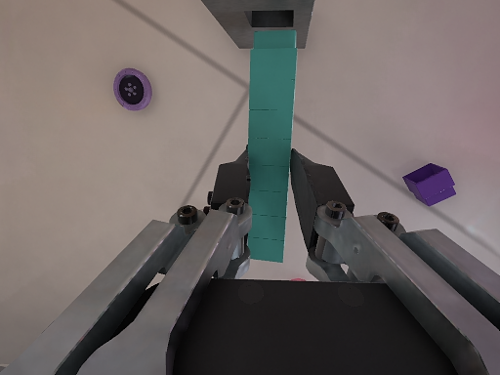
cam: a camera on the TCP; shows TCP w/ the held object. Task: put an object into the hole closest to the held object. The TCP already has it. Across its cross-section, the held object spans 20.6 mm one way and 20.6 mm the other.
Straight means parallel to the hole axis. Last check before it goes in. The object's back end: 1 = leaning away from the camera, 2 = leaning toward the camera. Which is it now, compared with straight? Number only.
2
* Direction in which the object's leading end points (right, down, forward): [0.03, -0.97, -0.24]
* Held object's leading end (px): [276, 37]
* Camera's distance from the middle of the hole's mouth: 14.7 cm
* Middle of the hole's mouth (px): [270, 19]
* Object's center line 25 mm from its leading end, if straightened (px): [272, 94]
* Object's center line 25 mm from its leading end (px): [273, 93]
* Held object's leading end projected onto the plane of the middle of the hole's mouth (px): [277, 12]
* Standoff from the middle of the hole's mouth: 10.1 mm
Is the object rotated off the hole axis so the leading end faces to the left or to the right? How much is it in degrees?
1° left
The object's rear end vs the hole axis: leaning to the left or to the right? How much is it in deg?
1° right
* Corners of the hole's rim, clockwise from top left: [243, 11], [293, 9], [293, 27], [251, 27]
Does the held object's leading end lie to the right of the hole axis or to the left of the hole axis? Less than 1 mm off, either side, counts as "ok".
Right
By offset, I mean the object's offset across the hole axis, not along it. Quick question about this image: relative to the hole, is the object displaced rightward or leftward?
It's displaced rightward.
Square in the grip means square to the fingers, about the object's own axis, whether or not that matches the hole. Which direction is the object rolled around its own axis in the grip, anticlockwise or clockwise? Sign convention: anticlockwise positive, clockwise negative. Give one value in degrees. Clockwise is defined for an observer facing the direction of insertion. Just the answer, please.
10
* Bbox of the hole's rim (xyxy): [243, 9, 293, 27]
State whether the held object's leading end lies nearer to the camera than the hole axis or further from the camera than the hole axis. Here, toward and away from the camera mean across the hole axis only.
Nearer
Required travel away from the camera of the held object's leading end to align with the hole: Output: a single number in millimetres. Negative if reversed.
8.9
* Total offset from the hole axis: 9.5 mm
